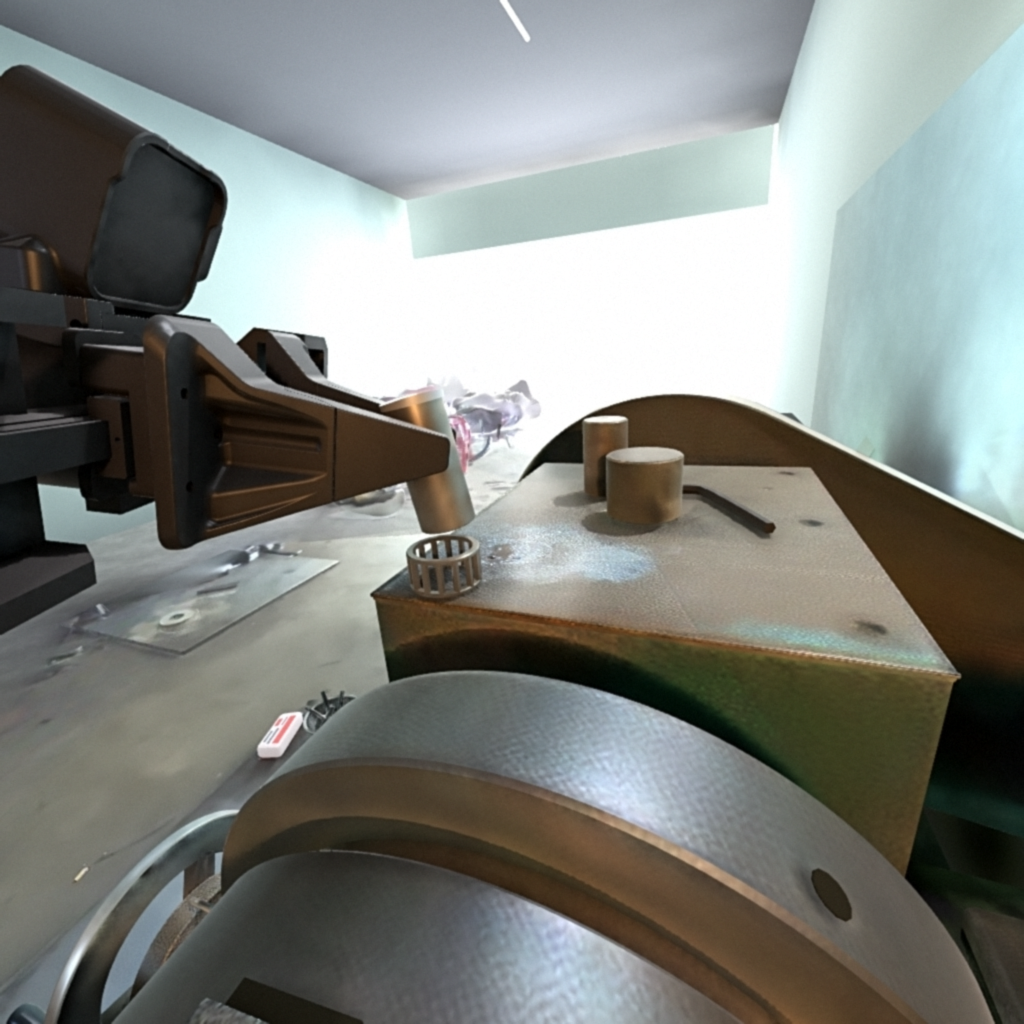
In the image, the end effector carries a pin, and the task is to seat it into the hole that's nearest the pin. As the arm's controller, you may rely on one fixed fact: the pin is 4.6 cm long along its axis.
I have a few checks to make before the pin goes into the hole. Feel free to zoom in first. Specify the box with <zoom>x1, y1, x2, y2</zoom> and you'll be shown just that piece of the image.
<zoom>340, 330, 630, 620</zoom>
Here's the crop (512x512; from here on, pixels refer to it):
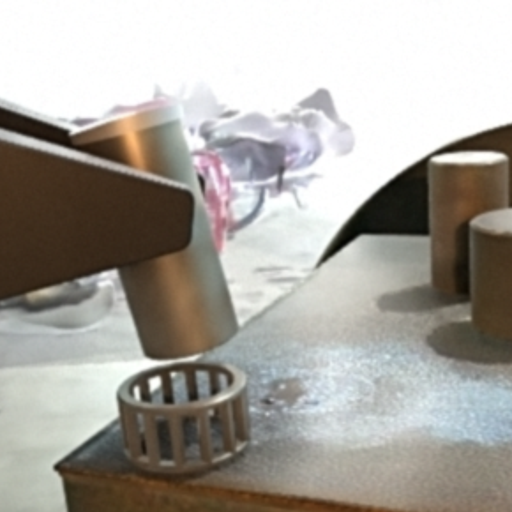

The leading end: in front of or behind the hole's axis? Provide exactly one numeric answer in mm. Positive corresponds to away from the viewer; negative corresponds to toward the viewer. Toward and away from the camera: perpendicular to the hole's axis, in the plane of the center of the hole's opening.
9.7

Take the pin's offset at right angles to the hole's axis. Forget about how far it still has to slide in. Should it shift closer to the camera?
Yes

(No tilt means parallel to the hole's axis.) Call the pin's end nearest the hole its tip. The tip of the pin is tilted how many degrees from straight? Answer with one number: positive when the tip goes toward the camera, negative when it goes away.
+3°

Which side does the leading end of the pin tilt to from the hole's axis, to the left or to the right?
right

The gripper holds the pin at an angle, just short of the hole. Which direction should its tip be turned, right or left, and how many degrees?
Left, 10 degrees
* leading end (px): [192, 342]
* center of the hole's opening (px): [181, 382]
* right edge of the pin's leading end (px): [239, 328]
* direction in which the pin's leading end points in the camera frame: [0.24, 0.93, 0.28]
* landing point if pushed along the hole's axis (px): [194, 363]
